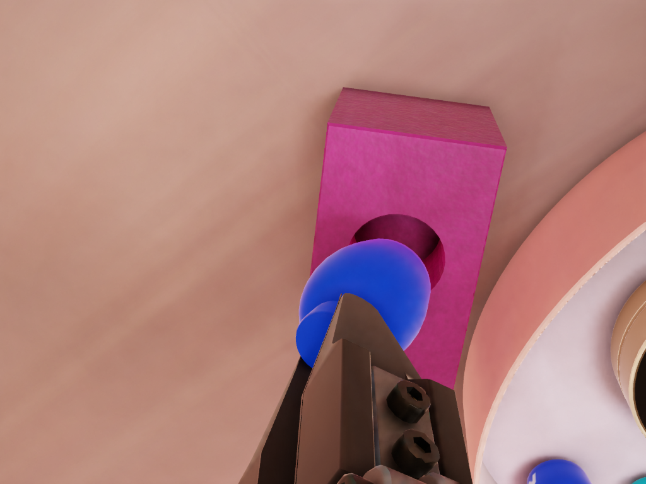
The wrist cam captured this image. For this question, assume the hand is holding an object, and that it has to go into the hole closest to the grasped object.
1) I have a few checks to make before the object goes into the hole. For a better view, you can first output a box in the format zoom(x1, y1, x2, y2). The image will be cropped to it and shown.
zoom(260, 130, 540, 410)
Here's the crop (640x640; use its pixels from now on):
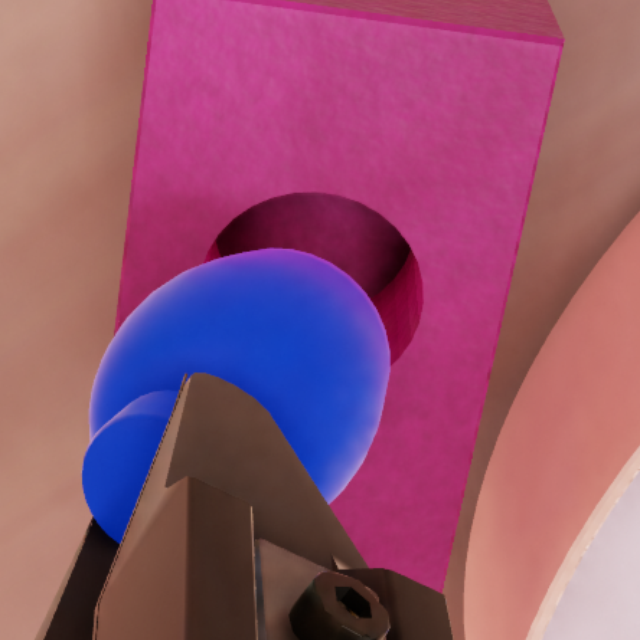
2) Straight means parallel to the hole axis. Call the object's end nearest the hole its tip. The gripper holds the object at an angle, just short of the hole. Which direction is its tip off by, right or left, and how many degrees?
Right, 15.4 degrees
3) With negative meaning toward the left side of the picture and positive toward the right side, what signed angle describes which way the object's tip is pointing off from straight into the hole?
+15.4°
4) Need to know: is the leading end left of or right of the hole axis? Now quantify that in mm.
2.3 mm left
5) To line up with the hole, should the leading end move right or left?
Right
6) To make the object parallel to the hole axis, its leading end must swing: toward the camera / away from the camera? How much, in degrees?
7.6 degrees toward
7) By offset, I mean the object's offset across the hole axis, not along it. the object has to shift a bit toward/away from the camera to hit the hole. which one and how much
away, 5.9 mm
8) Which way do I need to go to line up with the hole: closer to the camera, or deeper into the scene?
Deeper into the scene.
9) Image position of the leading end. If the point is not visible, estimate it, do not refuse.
(287, 349)
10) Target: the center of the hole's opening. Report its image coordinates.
(310, 296)
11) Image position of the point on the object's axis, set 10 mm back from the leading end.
(258, 378)
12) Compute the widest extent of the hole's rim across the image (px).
225
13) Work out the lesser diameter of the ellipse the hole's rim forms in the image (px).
202
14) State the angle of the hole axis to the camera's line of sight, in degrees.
24.5
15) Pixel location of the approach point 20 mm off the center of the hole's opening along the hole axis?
(306, 369)
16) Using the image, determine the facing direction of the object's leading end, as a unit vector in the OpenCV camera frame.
[0.37, -0.24, 0.90]
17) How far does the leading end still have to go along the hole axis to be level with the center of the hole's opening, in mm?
27.3 mm
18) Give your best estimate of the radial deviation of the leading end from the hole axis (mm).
6.3
